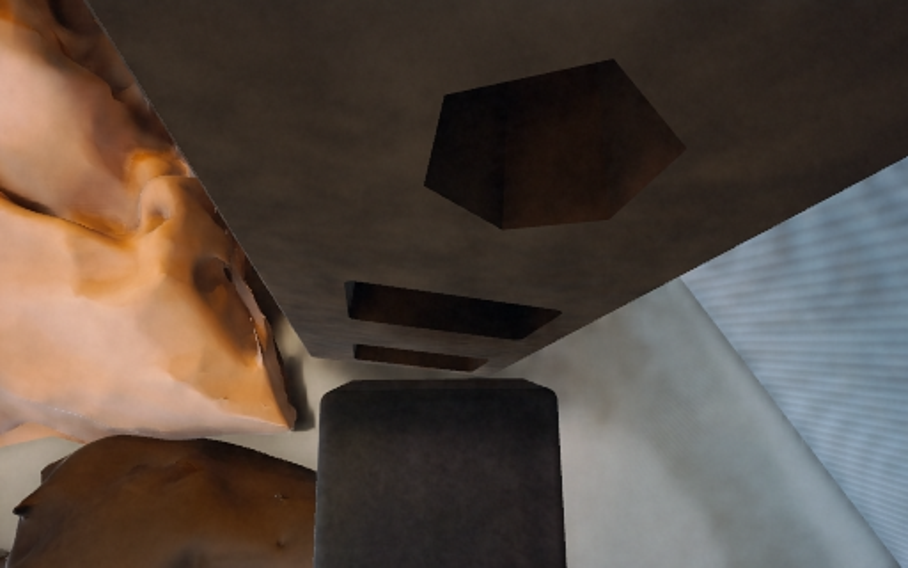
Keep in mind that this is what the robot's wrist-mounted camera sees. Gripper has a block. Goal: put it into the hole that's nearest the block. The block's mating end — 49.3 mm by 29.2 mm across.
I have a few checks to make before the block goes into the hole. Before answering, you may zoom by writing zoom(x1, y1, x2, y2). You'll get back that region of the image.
zoom(180, 78, 670, 568)
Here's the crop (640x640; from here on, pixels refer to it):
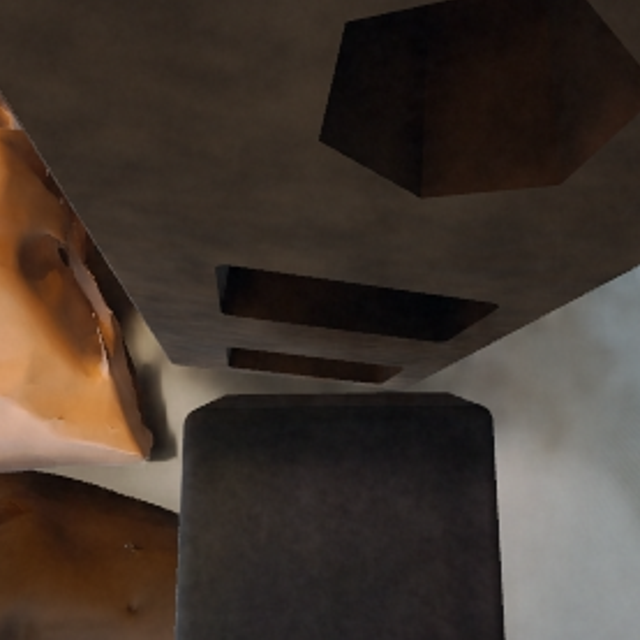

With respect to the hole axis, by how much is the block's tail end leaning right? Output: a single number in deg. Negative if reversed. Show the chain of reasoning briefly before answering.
Leading end at (339, 397)
30 mm back along its center line: (340, 575)
If it were straight, that would be at (322, 587)
The difference has a component of 16.9 px right
At about 5.97 px/mm, that's 16.9 / 5.97 = 2.8 mm
Its tail end leans asin(2.8 / 30) = 5° that way, so its leading end points left
So: 5

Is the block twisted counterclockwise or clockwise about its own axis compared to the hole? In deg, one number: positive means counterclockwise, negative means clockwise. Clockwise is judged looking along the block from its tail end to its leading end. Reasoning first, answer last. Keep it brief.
Across its leading end, its midline runs from (203, 400) to (470, 395)
Matched to the hole, that would run from (200, 401) to (465, 394)
So it's rolled about 8° counterclockwise
So: 8

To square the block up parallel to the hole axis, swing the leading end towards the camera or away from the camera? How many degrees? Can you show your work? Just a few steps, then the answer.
If it were straight, the block would be seen about 82° from end-on
It's seen about 95° from end-on
Its tail end leans 95 - 82 = 13° away from the camera, so its leading end points towards the camera
So: 13° away
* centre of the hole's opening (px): (349, 309)
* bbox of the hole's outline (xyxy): [214, 262, 504, 343]
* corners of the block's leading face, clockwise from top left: (182, 408), (219, 393), (452, 390), (494, 403)
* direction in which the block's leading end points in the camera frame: [-0.01, -0.99, 0.15]
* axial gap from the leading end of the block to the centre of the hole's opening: 17.3 mm
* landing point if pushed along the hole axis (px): (347, 307)
